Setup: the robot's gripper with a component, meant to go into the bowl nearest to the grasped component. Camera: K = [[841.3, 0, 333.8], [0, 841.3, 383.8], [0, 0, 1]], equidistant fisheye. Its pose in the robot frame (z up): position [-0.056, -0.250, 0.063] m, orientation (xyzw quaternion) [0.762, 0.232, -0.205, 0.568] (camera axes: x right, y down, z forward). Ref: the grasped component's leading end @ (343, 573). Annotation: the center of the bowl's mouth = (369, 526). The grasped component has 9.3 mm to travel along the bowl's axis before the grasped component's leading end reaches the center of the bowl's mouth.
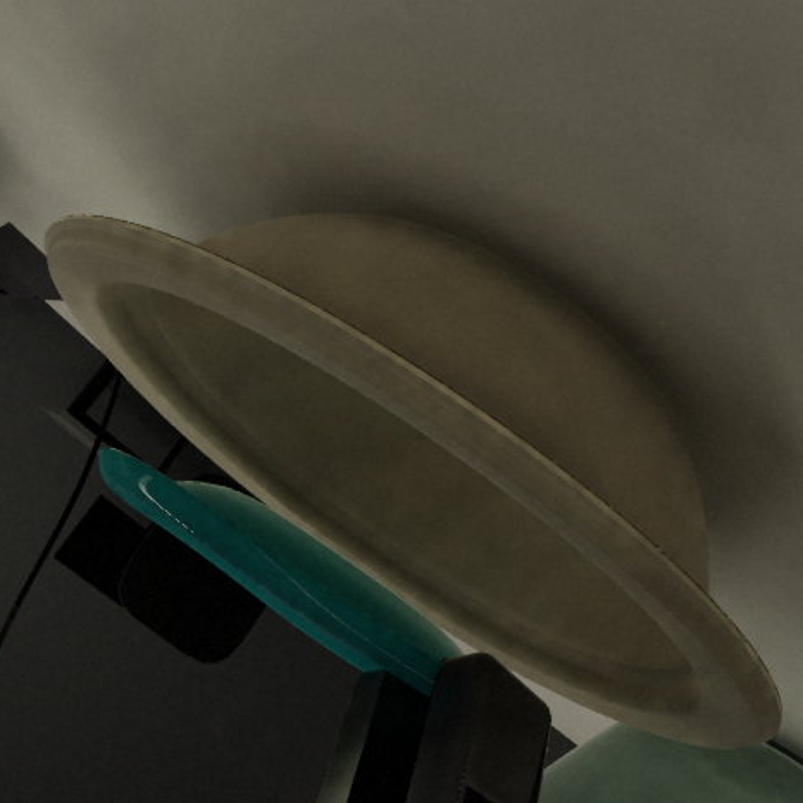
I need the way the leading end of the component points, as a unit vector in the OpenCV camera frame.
[0.58, -0.77, 0.27]
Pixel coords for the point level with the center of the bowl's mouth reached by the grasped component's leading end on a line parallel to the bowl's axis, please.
(370, 535)
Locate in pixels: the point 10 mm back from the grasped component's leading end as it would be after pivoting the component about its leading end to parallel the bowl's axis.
(313, 614)
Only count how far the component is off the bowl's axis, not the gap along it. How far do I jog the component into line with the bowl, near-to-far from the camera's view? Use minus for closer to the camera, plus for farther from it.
-8 mm
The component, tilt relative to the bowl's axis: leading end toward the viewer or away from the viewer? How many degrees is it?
0°
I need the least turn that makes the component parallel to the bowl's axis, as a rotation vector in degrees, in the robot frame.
[0, 0, 0]
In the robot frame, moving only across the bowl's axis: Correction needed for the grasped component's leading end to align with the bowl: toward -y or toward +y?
+y
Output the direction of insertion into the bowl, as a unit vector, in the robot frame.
[0.00, 0.00, -1.00]
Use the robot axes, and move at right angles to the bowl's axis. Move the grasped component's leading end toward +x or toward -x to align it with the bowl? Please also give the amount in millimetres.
-x, 2 mm
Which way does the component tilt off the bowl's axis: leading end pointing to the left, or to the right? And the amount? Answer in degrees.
0°
